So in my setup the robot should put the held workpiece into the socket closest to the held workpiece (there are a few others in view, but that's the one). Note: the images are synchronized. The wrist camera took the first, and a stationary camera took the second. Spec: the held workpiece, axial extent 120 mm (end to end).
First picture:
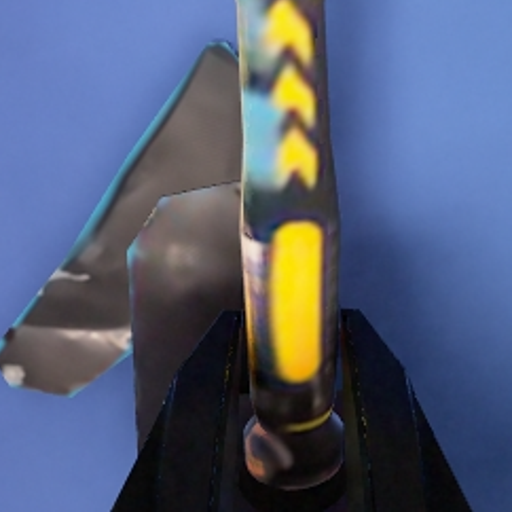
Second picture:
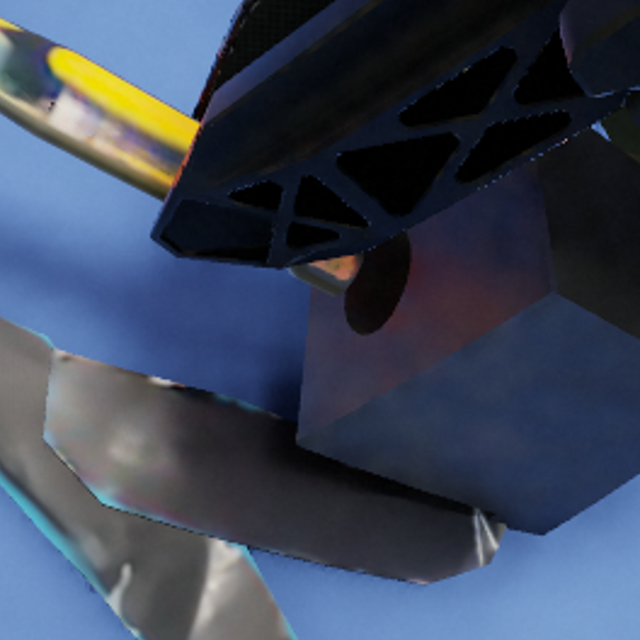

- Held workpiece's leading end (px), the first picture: (294, 457)
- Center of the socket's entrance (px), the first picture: (295, 474)
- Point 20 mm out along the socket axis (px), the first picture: (290, 404)
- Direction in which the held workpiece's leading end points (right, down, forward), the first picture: [0.00, 0.91, 0.42]
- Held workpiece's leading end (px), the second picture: (347, 248)
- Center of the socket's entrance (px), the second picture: (376, 278)
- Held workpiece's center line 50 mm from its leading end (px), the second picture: (77, 106)
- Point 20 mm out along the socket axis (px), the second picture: (282, 229)
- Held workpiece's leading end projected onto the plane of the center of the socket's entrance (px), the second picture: (387, 269)
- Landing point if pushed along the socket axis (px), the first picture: (296, 487)
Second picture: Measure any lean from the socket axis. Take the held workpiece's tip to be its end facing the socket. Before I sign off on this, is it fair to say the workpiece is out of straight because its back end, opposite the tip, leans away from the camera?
Yes
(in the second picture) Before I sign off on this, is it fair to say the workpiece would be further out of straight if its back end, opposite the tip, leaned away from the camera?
Yes
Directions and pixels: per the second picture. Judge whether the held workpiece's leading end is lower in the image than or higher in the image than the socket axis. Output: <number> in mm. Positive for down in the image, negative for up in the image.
-2.2
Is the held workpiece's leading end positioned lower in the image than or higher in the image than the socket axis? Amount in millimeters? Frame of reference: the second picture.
Higher, 2.2 mm
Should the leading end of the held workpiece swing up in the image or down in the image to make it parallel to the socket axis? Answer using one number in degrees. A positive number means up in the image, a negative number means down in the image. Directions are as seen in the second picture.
-0.7
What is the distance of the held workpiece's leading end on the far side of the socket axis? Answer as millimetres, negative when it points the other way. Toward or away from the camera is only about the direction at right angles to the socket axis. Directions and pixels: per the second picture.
-1.8
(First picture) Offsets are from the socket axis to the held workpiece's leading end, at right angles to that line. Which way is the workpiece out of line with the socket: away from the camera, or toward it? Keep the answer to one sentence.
It is out of line toward the camera.
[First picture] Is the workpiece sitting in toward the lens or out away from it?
in
